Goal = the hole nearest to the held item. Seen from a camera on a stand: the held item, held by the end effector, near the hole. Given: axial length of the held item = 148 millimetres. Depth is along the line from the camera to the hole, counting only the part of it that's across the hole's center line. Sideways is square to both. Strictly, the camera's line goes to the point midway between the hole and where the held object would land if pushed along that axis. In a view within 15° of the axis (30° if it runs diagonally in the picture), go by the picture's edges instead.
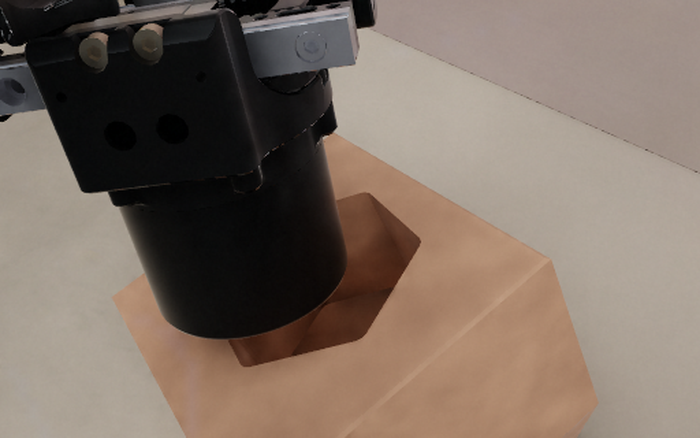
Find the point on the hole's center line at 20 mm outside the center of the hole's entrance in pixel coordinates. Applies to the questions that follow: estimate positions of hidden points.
(275, 218)

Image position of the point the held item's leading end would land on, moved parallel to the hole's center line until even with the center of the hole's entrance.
(265, 294)

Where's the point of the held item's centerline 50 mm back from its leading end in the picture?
(199, 97)

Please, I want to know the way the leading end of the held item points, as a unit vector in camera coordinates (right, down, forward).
[0.17, 0.84, 0.51]

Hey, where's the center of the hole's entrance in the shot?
(310, 272)

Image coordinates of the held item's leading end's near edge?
(286, 329)

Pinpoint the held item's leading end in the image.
(254, 279)

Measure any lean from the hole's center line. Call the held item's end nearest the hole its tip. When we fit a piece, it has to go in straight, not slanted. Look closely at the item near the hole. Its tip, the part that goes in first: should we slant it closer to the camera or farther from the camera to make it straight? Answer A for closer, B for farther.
B

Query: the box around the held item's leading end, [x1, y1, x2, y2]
[161, 227, 348, 343]
